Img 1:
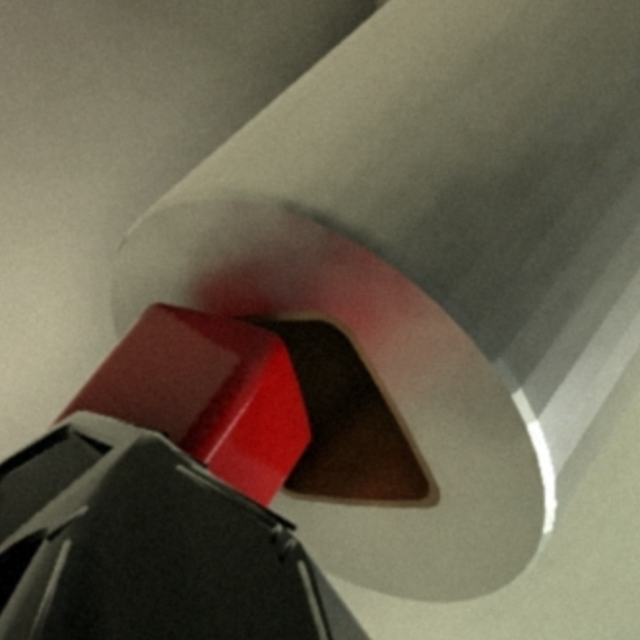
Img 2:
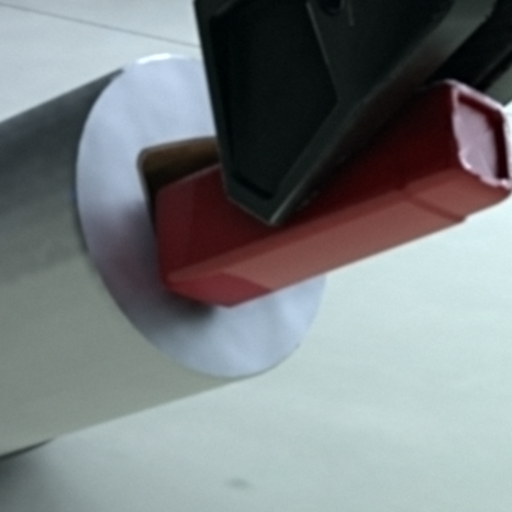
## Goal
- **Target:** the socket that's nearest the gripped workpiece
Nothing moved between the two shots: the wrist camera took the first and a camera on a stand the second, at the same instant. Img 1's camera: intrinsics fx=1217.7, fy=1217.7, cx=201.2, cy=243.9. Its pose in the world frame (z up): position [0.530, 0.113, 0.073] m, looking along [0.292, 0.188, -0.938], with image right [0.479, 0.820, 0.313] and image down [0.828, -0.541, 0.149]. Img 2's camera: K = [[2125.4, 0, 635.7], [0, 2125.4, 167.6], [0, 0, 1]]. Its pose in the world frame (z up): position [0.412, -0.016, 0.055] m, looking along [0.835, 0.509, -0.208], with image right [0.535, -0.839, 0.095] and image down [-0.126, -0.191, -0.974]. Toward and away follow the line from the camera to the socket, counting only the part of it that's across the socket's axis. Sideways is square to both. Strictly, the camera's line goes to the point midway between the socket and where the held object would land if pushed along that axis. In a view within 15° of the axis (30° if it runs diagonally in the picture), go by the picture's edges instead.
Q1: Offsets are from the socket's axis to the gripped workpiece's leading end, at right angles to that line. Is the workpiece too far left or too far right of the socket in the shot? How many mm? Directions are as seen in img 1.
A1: Left, 6 mm
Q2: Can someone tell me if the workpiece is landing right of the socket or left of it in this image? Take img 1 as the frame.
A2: It's landing left of it.
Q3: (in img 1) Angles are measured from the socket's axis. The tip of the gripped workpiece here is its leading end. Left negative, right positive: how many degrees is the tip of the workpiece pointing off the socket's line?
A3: -6°
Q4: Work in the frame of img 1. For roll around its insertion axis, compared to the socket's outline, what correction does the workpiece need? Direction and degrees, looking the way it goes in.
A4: Counterclockwise 22°
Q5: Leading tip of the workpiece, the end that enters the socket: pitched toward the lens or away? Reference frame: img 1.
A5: Toward the lens
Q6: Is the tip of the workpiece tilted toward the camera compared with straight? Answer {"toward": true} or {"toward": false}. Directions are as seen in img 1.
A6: {"toward": true}
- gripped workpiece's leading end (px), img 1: (230, 371)
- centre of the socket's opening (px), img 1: (306, 413)
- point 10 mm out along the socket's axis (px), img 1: (217, 517)
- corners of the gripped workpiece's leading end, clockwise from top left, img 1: (141, 294), (284, 329), (319, 447), (184, 406)
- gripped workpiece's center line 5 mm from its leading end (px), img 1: (190, 426)
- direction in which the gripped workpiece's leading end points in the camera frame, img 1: [0.52, -0.64, 0.57]
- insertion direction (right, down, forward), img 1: [0.59, -0.55, 0.59]
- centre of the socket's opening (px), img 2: (209, 214)
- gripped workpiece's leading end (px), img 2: (195, 249)
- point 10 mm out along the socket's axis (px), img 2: (279, 188)
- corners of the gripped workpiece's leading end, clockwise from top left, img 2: (153, 183), (230, 211), (236, 313), (157, 288)
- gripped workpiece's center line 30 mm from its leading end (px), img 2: (439, 154)
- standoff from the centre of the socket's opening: 1 mm
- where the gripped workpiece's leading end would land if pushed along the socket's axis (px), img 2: (186, 252)
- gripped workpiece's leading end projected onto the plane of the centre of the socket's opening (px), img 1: (241, 359)
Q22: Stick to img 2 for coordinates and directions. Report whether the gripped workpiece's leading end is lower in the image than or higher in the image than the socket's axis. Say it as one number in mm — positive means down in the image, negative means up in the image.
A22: 3
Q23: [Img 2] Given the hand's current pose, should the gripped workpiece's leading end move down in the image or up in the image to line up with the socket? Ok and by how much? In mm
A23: up, 3 mm
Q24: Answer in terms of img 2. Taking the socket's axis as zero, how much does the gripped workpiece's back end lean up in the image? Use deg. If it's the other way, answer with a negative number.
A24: 1
